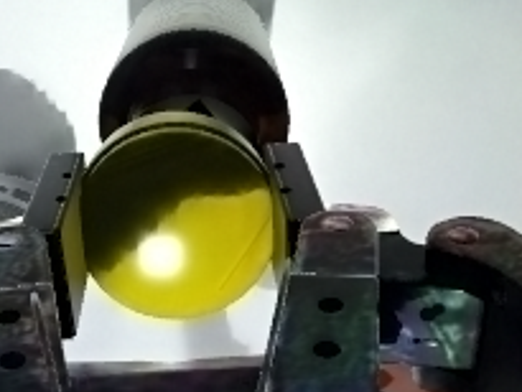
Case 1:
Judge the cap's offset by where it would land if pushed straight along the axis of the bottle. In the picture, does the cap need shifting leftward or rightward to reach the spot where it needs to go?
It needs shifting rightward.
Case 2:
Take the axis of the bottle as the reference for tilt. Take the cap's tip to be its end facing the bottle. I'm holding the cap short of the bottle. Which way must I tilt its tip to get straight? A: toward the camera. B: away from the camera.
A
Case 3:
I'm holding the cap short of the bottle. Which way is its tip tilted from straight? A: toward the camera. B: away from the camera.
B
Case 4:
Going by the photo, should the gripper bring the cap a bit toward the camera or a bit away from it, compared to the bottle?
A bit toward the camera, 3 mm.
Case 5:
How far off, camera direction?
3 mm too far from the camera.
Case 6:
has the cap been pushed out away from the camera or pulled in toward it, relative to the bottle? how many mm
pushed out away from the camera, 3 mm
